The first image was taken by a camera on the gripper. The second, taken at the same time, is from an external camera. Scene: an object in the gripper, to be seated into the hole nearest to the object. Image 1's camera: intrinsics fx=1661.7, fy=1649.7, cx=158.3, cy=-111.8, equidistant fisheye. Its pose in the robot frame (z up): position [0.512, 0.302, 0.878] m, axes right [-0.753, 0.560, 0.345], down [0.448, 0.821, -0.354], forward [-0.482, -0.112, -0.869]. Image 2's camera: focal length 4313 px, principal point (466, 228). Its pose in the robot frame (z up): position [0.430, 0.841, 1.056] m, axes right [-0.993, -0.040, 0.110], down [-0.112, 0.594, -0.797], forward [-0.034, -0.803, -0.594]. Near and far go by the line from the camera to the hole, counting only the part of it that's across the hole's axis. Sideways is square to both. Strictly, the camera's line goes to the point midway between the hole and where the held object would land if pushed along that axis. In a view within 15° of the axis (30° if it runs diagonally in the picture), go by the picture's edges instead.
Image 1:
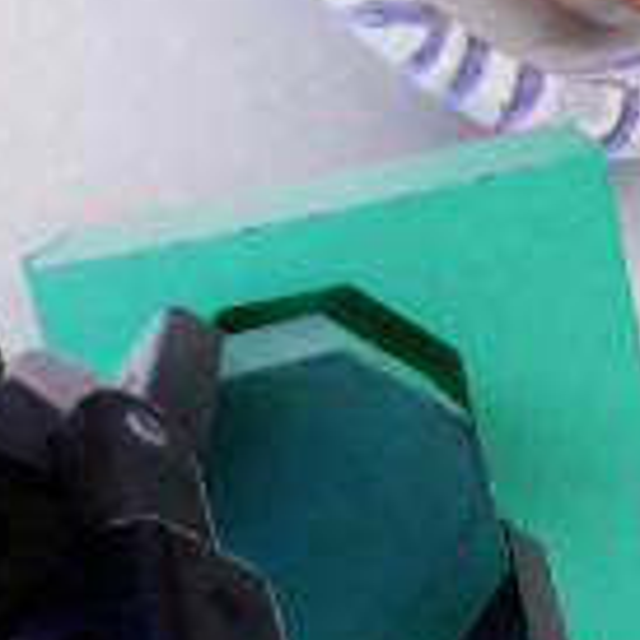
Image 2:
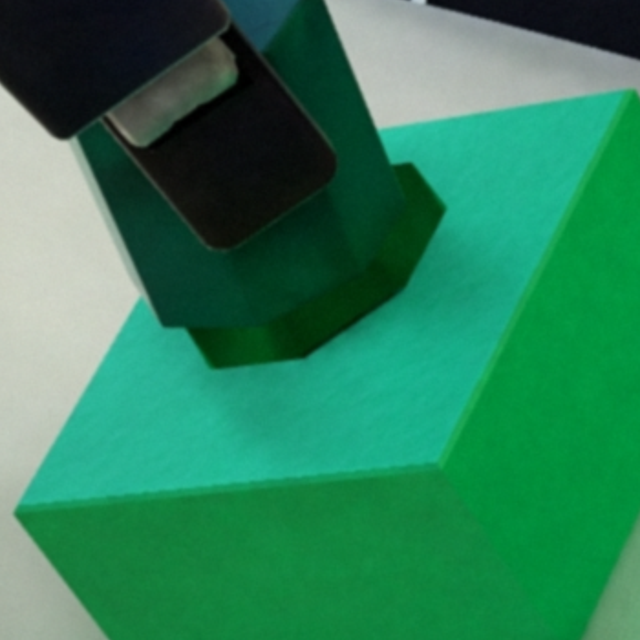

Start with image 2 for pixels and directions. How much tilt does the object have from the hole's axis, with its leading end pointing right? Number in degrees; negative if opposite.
-9.7

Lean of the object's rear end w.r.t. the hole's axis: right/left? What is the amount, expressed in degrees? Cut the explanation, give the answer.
Right, 9.7 deg

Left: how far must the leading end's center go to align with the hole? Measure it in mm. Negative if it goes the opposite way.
-3.5

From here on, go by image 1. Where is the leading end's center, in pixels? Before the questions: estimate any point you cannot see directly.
(290, 474)

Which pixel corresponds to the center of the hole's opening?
(317, 444)

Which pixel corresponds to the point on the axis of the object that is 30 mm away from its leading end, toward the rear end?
(306, 526)

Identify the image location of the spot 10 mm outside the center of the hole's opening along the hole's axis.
(313, 468)

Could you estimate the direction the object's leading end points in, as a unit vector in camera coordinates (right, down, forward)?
[0.02, 0.16, 0.99]

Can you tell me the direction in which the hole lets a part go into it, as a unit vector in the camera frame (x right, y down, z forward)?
[0.14, 0.04, 0.99]

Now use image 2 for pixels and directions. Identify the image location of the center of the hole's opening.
(312, 264)

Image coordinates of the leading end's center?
(268, 244)

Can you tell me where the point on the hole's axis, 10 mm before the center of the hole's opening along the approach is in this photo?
(278, 214)

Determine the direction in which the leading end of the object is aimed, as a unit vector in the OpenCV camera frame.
[0.31, 0.79, 0.52]

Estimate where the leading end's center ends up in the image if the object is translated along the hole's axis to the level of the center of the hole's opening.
(289, 274)

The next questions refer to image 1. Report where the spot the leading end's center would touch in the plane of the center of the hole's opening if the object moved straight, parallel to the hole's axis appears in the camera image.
(293, 460)

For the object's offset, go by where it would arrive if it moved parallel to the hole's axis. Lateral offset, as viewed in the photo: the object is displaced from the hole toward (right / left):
Left

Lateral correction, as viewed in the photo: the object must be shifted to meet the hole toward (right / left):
Right
